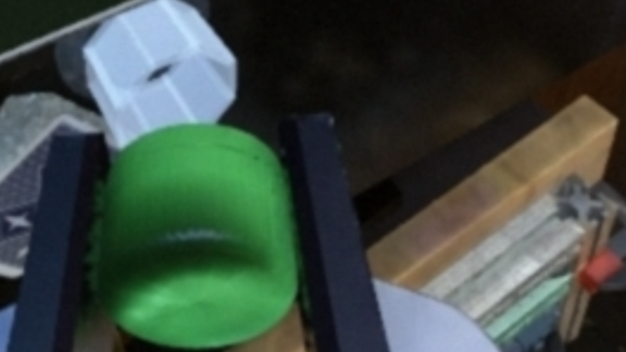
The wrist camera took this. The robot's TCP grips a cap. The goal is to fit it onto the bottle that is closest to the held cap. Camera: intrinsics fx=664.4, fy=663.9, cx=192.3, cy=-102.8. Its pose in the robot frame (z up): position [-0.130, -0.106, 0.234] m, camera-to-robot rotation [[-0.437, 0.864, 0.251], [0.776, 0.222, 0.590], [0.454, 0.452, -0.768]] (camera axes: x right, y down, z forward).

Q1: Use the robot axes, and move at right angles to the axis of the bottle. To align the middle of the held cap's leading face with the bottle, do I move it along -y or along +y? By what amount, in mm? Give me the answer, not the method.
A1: -y, 5.0 mm
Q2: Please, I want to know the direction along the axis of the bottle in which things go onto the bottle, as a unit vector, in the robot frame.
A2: [0.00, 0.00, -1.00]
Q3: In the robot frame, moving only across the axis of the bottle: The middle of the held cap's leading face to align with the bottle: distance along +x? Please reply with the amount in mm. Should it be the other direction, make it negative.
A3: -9.4
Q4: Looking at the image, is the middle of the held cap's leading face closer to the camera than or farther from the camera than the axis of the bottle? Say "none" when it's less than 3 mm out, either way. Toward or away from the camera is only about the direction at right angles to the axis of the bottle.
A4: farther
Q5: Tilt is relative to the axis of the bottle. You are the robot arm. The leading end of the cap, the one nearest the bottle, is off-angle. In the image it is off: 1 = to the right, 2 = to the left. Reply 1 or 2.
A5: 1
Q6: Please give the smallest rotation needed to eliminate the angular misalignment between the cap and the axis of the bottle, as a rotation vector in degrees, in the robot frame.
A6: [-23, -13, 0]
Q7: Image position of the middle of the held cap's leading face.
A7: (195, 182)
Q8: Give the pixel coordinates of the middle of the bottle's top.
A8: (179, 102)
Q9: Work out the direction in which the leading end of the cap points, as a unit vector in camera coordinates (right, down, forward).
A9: [-0.01, -0.51, 0.86]
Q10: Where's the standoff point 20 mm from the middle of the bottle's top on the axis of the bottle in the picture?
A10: (251, 216)
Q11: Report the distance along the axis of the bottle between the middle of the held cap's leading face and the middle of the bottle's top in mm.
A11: 5.8 mm
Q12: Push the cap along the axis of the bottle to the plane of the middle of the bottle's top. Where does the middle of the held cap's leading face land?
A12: (178, 152)
